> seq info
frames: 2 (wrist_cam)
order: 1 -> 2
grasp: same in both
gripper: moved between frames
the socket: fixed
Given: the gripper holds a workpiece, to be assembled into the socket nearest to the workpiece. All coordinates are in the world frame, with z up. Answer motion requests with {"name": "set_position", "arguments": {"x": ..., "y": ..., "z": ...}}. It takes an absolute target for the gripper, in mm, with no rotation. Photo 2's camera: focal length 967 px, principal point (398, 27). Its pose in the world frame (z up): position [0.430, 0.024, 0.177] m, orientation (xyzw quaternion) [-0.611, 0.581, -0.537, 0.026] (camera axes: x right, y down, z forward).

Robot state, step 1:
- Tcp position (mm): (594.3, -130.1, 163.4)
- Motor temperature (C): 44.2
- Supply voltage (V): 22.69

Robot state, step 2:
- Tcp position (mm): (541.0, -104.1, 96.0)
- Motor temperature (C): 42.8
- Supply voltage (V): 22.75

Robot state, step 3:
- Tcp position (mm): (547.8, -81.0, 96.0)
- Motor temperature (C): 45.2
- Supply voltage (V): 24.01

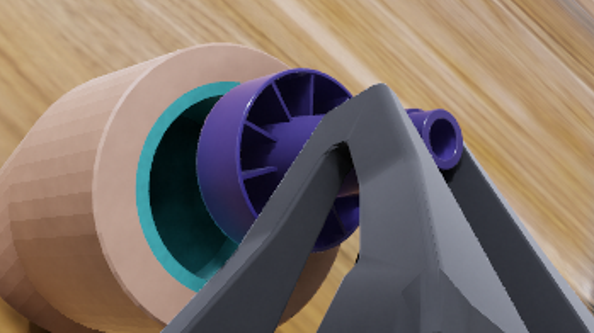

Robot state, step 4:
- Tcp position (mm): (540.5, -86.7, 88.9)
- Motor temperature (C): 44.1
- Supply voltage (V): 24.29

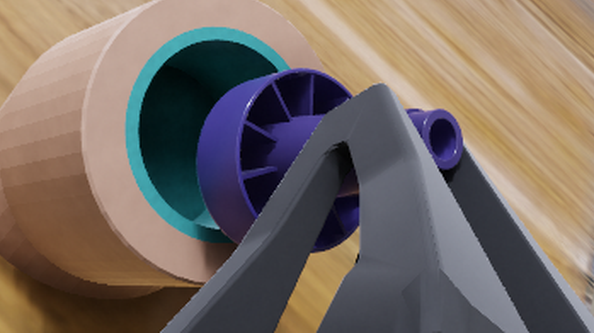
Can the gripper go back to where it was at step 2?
{"name": "set_position", "arguments": {"x": 541.0, "y": -104.1, "z": 96.0}}
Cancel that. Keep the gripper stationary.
{"name": "set_position", "arguments": {"x": 540.5, "y": -86.7, "z": 88.9}}
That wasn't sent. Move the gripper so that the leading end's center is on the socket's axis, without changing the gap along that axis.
{"name": "set_position", "arguments": {"x": 544.7, "y": -77.9, "z": 91.6}}
